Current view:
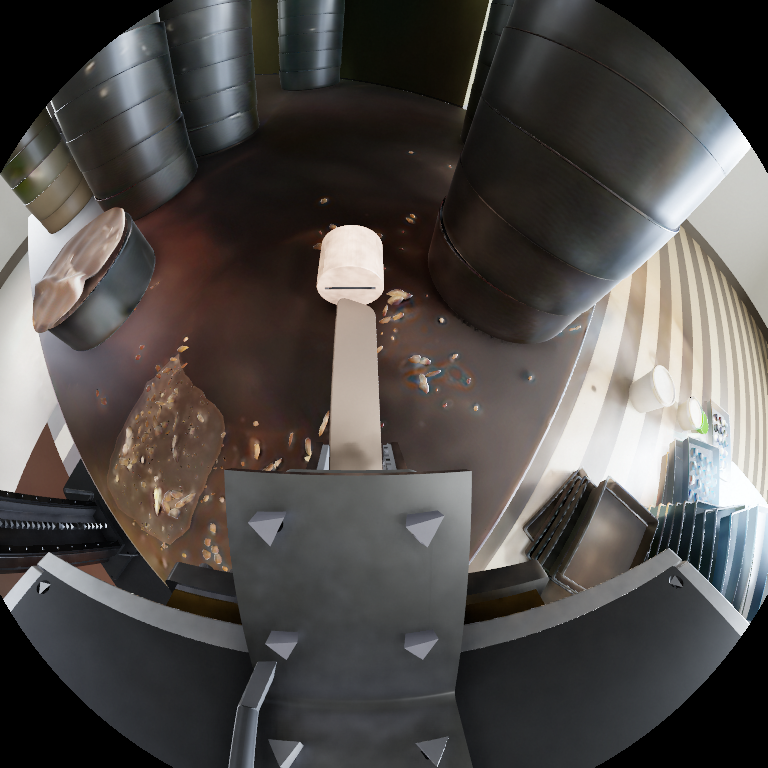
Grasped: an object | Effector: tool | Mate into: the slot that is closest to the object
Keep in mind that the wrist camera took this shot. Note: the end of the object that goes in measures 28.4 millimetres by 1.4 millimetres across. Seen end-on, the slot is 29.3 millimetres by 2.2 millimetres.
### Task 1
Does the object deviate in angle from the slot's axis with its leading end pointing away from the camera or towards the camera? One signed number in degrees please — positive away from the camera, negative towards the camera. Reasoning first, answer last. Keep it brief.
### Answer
If it were straight, the object would be seen about 55° from end-on
It's seen about 48° from end-on
Its tail end leans 55 - 48 = 7° towards the camera, so its leading end points away from the camera
Answer: +7

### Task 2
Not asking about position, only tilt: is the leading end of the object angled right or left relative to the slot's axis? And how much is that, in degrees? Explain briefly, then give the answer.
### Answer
Leading end at (356, 302)
50 mm back along its center line: (356, 366)
If it were straight, that would be at (355, 370)
The difference has a component of 0.0 px left
At about 1.69 px/mm, that's 0.0 / 1.69 = 0.0 mm
Its tail end leans asin(0.0 / 50) = 0° that way
Answer: 0°

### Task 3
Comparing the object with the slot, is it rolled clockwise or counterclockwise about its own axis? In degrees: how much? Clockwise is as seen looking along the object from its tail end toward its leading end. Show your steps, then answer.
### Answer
Across its leading end, its midline runs from (341, 297) to (371, 307)
Matched to the slot, that would run from (340, 302) to (373, 302)
So it's rolled about 27° clockwise
Answer: Clockwise, 27°

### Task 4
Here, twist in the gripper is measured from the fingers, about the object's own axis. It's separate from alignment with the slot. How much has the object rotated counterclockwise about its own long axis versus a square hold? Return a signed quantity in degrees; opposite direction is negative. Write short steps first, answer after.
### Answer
Across its leading end, its midline runs from (341, 297) to (371, 307)
Square in the fingers, that would run from (340, 302) to (373, 302)
So it's rolled about 27° clockwise
Answer: -27

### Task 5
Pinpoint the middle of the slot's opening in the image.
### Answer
(350, 288)

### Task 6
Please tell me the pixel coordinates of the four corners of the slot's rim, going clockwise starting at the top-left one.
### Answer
(328, 287), (371, 287), (371, 289), (328, 289)

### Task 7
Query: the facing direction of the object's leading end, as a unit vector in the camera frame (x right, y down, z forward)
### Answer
[-0.04, -0.89, 0.45]

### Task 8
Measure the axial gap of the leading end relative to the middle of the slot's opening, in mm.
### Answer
10.0 mm

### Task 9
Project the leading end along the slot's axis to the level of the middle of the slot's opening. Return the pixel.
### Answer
(357, 290)
